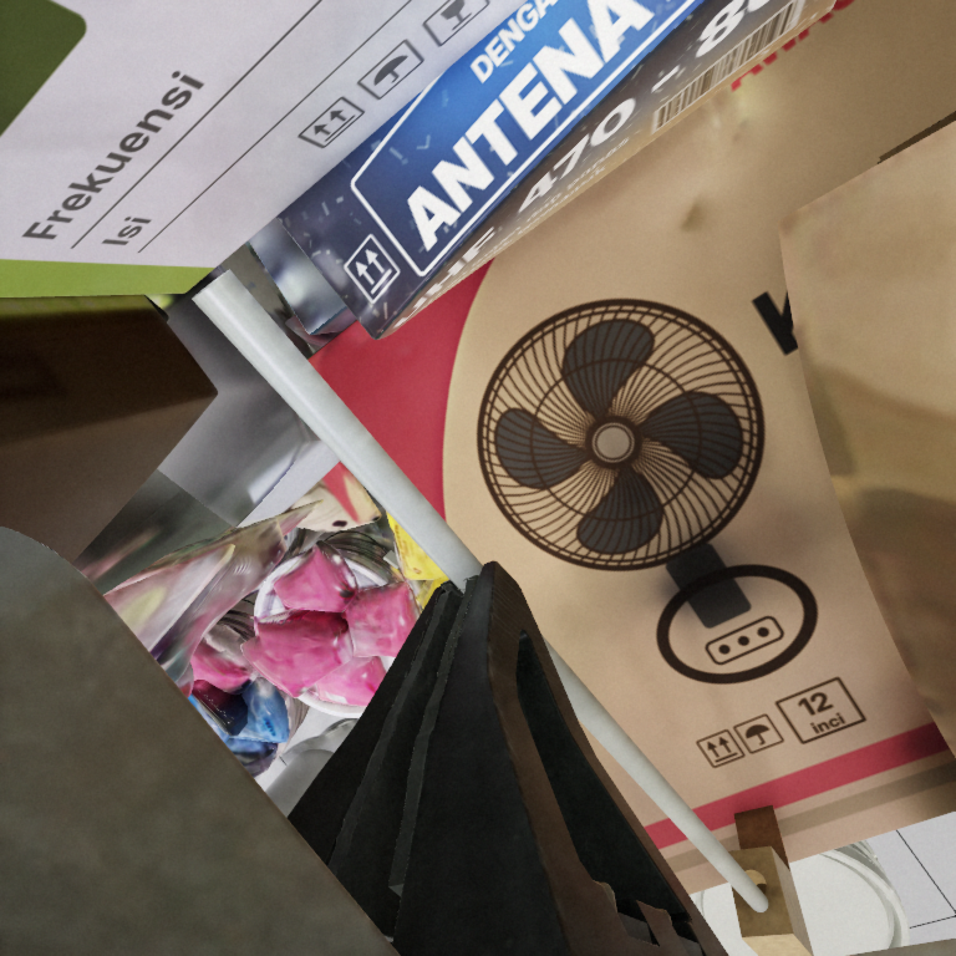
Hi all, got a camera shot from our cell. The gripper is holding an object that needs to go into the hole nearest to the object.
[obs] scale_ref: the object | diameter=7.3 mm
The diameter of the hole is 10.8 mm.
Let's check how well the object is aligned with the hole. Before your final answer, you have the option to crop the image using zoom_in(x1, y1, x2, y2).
zoom_in(660, 816, 800, 956)
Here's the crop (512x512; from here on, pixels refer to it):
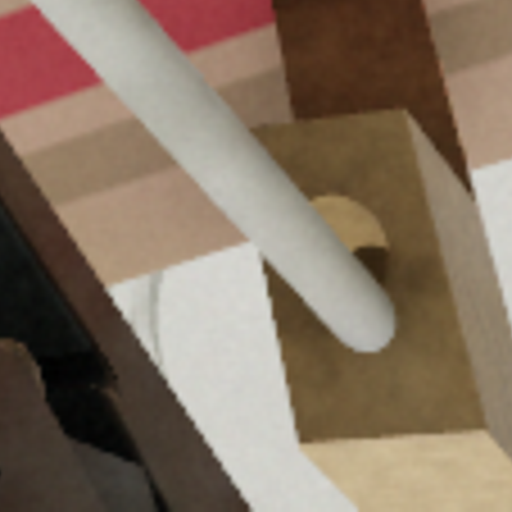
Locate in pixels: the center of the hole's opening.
(339, 248)
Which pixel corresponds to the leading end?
(360, 313)
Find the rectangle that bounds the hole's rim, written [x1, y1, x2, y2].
[290, 195, 388, 304]
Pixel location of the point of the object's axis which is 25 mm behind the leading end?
(294, 238)
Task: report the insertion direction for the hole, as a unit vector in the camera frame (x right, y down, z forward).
[0.54, 0.70, 0.46]
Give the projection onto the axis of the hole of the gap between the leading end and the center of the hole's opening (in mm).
1.4
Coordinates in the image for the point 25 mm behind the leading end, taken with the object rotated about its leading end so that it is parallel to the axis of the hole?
(285, 226)
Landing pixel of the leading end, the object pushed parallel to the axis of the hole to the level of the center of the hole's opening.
(364, 317)
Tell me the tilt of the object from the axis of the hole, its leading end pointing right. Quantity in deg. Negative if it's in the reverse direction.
-1
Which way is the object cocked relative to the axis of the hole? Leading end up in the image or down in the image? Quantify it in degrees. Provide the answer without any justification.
3° up
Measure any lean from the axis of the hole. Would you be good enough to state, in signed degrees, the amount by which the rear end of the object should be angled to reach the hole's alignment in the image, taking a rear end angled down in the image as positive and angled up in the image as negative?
-3°
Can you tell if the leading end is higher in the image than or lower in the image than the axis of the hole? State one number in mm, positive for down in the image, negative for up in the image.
6.9
